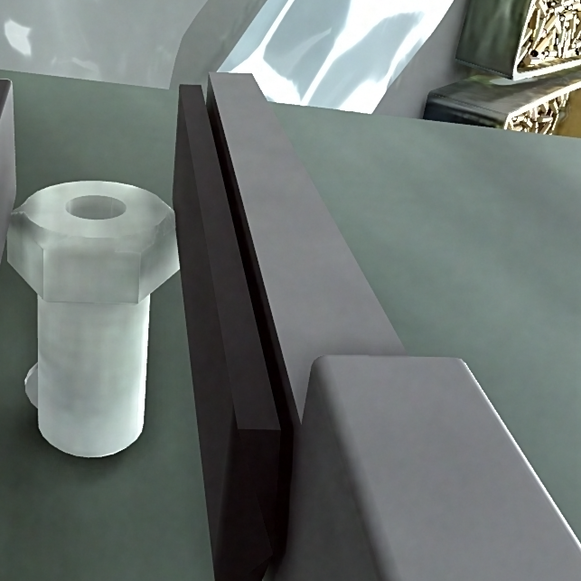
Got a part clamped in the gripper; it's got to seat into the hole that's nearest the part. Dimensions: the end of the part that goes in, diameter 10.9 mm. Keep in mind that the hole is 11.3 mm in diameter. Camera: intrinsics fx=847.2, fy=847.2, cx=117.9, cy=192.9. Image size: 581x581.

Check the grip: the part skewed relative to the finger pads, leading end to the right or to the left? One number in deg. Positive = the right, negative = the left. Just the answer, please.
0
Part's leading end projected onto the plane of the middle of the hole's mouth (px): (88, 439)

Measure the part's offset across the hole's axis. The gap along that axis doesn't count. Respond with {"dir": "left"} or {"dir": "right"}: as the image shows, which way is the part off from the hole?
{"dir": "right"}

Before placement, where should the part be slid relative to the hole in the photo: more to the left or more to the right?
It should be slid more to the left.
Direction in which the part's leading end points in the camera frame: [-0.03, 0.92, 0.38]
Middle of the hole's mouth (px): (74, 386)
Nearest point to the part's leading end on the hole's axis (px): (76, 373)
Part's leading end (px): (90, 426)
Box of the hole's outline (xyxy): [24, 353, 123, 422]

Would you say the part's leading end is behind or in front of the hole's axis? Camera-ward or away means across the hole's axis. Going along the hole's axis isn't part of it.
In front

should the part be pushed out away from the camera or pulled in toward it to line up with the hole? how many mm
pushed out away from the camera, 7.8 mm
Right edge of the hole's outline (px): (124, 392)
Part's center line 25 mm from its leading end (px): (95, 207)

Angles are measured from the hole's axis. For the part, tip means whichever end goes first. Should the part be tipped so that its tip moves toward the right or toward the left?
Its tip should move toward the left.

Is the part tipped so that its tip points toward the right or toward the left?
Its tip points toward the right.
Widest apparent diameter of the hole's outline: 99 px
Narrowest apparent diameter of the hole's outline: 69 px

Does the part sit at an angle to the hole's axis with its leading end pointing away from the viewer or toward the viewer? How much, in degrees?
Toward, 7°

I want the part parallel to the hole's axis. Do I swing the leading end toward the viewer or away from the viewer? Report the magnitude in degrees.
Away, 7°
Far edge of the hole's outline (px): (79, 353)
